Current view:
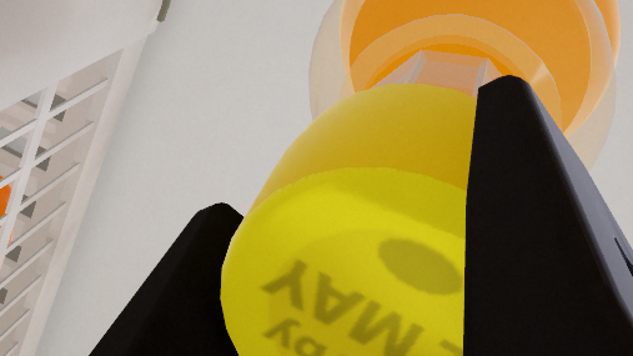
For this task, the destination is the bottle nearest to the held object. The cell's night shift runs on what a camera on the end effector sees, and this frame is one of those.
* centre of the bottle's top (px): (431, 171)
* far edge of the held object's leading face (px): (380, 322)
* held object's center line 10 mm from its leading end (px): (398, 269)
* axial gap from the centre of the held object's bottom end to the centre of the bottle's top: 18.7 mm
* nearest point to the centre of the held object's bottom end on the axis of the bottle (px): (409, 240)
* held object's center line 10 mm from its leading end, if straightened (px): (400, 262)
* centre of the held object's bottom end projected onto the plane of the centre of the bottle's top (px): (437, 149)
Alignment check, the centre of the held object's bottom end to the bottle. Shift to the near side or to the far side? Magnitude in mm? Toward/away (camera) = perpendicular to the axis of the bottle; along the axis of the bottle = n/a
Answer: 2.9 mm to the far side
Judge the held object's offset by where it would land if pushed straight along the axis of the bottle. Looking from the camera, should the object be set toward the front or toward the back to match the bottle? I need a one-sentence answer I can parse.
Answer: It should be set toward the back.
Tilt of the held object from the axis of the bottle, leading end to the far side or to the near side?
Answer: near side
